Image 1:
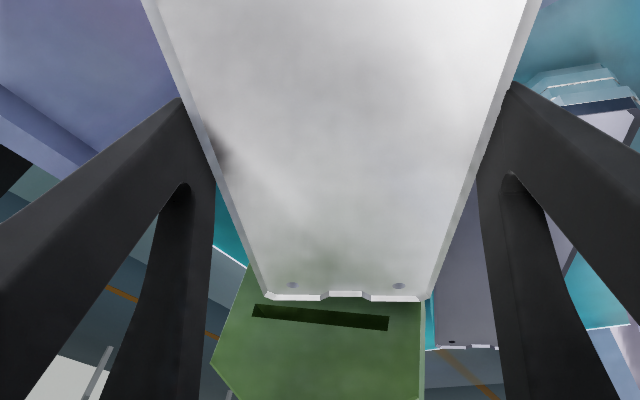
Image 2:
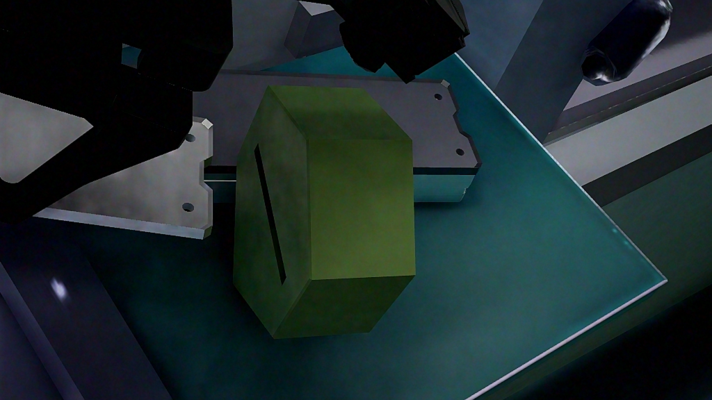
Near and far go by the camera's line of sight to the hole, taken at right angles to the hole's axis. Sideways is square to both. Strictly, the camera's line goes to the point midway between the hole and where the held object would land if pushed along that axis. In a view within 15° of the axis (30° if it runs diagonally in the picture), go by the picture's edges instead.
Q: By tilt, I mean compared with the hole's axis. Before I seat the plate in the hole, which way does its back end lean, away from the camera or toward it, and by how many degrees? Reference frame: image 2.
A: Away from the camera, by 6 degrees.

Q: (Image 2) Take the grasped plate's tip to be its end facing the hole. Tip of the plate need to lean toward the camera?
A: No

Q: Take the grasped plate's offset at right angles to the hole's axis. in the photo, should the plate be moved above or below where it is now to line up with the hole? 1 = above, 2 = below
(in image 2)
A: 2

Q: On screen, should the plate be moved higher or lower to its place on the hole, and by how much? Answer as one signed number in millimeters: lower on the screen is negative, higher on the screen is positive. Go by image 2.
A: -12 mm

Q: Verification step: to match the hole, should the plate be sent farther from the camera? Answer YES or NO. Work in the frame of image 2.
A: NO

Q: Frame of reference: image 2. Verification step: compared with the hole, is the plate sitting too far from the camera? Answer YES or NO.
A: YES

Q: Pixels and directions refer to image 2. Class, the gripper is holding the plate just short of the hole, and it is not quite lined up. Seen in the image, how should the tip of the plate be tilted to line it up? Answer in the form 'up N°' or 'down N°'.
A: up 9°

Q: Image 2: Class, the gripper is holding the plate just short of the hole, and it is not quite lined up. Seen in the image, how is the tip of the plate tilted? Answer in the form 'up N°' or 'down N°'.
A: down 9°
